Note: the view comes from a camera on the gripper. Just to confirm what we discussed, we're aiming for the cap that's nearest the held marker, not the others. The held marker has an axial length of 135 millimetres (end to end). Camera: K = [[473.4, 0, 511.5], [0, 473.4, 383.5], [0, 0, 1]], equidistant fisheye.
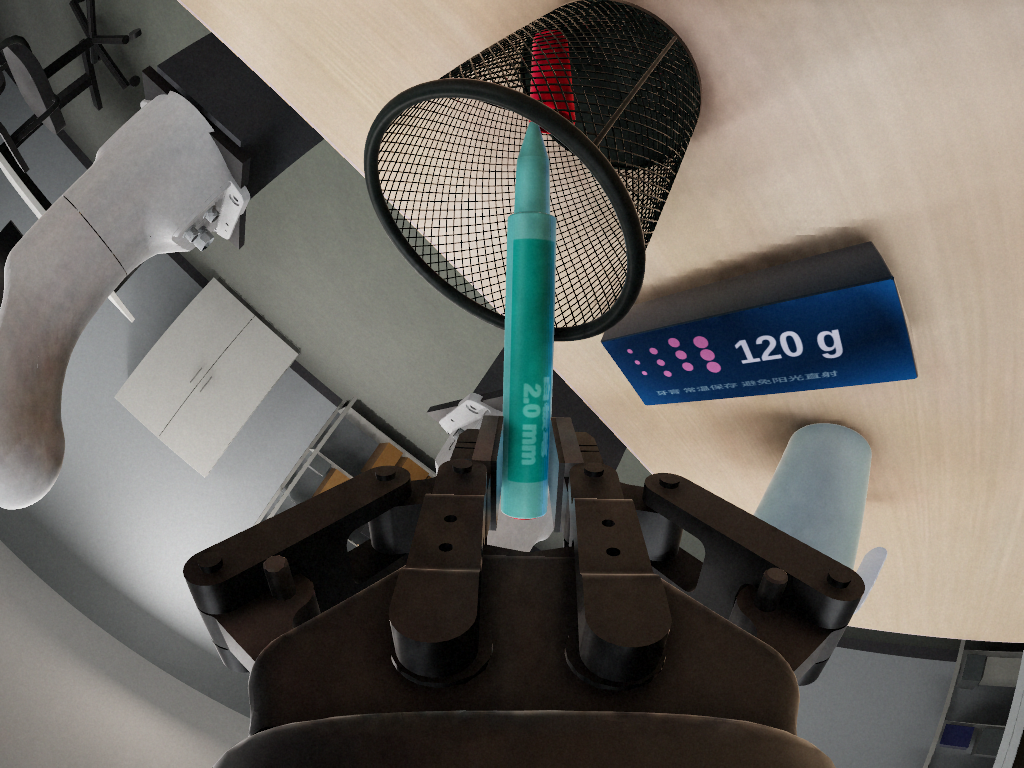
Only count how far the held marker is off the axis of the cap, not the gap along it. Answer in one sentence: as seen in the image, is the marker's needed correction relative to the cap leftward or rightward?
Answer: Its needed correction is rightward.
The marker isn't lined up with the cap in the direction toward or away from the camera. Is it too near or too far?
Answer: Too near
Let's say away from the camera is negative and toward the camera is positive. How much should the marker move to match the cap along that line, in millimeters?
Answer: -5 mm
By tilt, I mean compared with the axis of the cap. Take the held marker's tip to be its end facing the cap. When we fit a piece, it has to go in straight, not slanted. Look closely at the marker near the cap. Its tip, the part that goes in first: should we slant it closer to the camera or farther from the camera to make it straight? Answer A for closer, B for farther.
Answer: B
